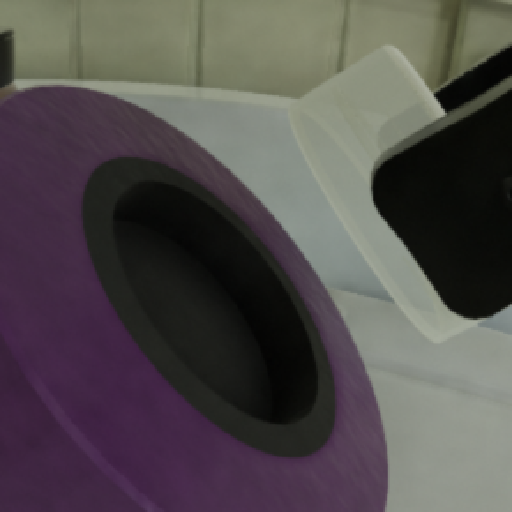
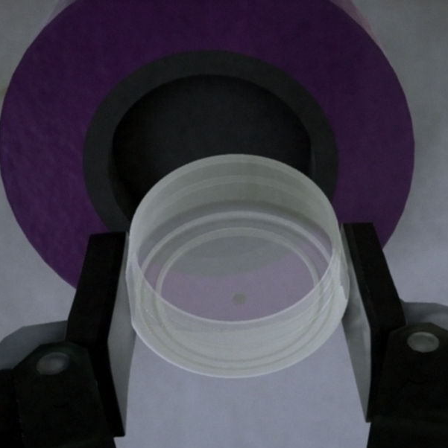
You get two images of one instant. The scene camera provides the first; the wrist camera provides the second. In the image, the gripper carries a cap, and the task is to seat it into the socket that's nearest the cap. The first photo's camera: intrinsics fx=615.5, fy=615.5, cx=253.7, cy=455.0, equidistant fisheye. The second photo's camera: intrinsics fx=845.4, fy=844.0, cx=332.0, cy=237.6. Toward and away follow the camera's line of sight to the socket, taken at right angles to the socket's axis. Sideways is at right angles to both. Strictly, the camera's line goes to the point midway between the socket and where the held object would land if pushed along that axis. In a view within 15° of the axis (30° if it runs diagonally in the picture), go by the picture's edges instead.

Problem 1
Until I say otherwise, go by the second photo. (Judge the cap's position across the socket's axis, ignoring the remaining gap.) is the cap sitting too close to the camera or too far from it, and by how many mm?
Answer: too far from the camera, 4 mm
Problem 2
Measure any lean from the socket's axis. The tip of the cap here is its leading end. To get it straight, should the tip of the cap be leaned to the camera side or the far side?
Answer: Lean it 3° to the far side.
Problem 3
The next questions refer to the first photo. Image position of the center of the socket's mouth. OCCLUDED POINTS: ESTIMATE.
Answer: [227, 294]
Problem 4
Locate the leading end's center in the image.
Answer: [371, 220]
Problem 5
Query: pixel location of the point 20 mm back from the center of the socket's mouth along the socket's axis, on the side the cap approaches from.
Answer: [324, 223]
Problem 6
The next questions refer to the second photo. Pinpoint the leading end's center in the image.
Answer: [236, 245]
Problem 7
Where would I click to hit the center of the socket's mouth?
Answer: [212, 171]
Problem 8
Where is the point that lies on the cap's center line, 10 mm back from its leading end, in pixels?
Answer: [237, 273]
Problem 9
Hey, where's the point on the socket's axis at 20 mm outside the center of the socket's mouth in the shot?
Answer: [212, 214]
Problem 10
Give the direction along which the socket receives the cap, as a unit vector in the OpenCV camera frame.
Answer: [-0.11, -0.52, 0.84]
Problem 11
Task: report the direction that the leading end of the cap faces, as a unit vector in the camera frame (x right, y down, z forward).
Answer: [-0.12, -0.57, 0.81]
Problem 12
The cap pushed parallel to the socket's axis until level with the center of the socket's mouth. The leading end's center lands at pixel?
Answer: [234, 188]
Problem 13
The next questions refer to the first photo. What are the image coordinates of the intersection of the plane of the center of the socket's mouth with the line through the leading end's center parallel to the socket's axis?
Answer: [251, 303]
